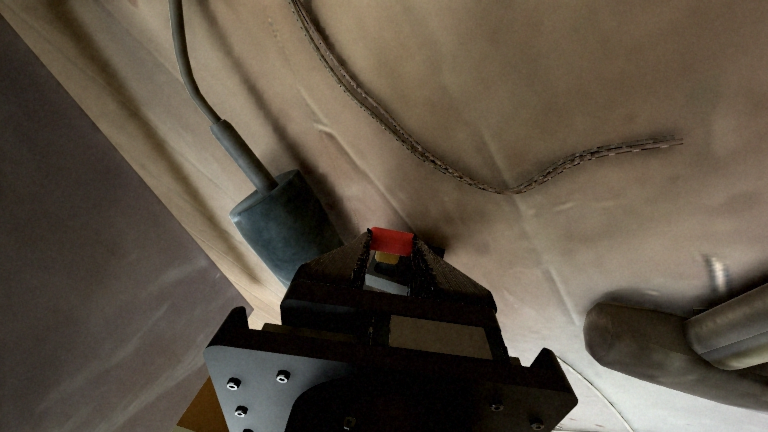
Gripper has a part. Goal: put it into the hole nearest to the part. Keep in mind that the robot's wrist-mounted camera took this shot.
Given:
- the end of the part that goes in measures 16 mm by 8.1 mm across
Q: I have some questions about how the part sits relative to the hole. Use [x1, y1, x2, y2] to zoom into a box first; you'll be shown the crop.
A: [330, 210, 430, 310]
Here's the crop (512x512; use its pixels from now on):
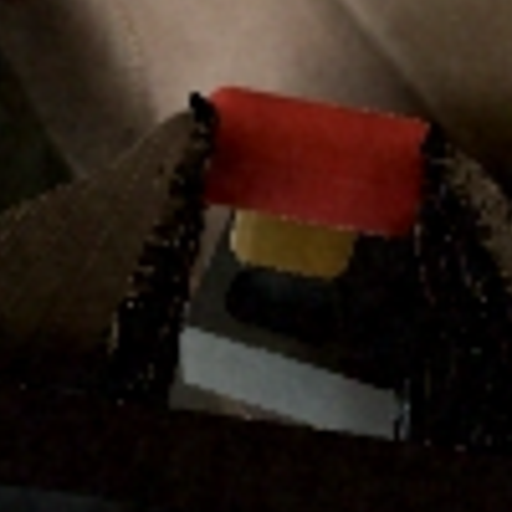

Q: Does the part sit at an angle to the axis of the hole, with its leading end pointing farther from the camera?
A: yes

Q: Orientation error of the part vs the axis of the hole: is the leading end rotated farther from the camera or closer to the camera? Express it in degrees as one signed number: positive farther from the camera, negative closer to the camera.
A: 5

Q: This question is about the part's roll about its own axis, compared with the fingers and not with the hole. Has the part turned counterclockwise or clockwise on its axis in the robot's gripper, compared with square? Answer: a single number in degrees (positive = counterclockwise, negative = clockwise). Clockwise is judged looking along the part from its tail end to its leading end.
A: -2

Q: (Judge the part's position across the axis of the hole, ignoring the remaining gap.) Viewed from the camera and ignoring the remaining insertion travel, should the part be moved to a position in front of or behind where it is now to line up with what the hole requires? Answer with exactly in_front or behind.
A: in_front

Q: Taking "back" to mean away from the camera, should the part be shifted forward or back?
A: forward

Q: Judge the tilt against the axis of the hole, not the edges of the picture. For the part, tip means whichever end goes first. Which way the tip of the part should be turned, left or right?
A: It should be turned to the right.

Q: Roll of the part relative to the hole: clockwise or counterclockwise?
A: counterclockwise

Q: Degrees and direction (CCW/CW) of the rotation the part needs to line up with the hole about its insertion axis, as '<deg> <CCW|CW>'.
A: 12 CW

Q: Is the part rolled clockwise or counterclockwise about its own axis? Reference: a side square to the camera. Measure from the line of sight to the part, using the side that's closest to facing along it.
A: counterclockwise
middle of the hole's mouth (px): (284, 305)
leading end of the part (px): (289, 252)
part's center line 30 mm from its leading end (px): (318, 134)
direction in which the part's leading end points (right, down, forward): [-0.11, 0.59, 0.80]
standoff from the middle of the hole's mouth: 10.6 mm
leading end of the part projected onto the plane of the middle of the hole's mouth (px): (288, 293)
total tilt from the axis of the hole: 8 degrees
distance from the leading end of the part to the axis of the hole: 2.0 mm
